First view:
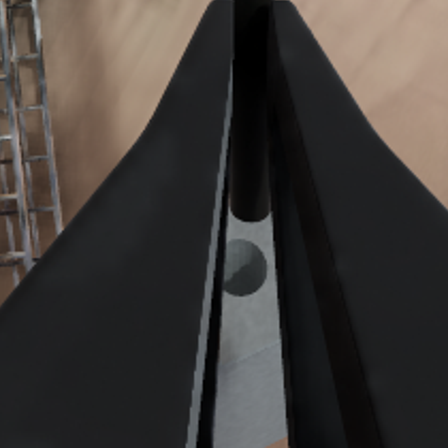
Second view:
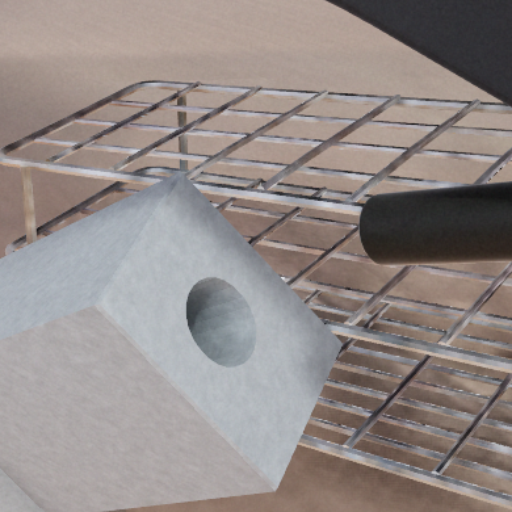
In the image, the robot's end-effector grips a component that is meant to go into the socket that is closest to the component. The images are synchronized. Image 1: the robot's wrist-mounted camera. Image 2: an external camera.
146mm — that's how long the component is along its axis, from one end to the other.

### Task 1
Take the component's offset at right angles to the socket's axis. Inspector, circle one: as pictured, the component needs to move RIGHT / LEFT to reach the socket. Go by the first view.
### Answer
Left
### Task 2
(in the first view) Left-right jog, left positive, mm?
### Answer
2 mm
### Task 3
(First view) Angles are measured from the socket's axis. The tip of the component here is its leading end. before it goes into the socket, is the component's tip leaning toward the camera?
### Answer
yes
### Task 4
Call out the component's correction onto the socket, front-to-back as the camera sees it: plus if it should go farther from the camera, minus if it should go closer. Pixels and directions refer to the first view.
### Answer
+5 mm
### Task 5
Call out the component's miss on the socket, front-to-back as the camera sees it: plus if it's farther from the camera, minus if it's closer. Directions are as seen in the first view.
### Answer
-5 mm
